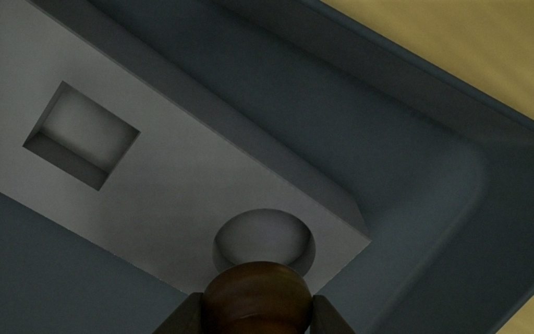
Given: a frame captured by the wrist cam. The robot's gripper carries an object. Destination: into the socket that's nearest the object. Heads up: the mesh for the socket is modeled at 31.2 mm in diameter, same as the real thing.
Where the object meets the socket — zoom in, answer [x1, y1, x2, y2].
[150, 124, 360, 334]
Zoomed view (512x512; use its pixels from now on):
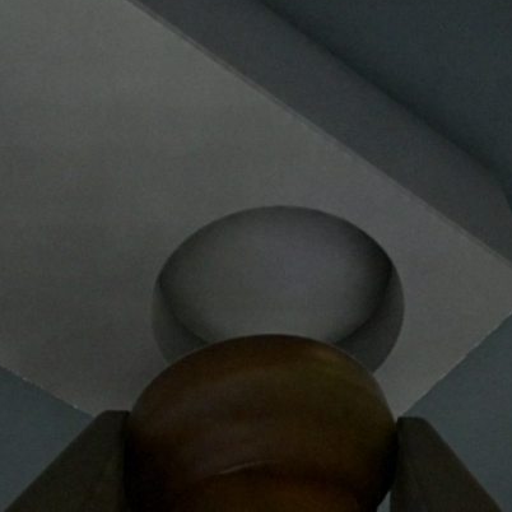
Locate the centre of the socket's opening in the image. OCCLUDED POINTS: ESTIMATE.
(277, 313)
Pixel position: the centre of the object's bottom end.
(257, 424)
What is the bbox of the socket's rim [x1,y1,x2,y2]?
[150, 205, 403, 410]
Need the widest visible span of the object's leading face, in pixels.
263 px
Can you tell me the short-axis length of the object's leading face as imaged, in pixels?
176 px
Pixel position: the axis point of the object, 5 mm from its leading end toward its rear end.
(261, 462)
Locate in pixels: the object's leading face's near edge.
(253, 330)
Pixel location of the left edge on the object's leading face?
(124, 439)
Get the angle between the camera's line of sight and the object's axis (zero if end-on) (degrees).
50°
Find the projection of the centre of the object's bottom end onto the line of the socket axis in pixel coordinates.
(284, 423)
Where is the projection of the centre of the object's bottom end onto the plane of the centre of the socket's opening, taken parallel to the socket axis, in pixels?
(254, 314)
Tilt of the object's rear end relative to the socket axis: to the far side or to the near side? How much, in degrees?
far side, 7°
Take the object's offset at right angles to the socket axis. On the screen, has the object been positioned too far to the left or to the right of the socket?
It has been positioned too far to the left.
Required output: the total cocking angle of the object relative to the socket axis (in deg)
8°
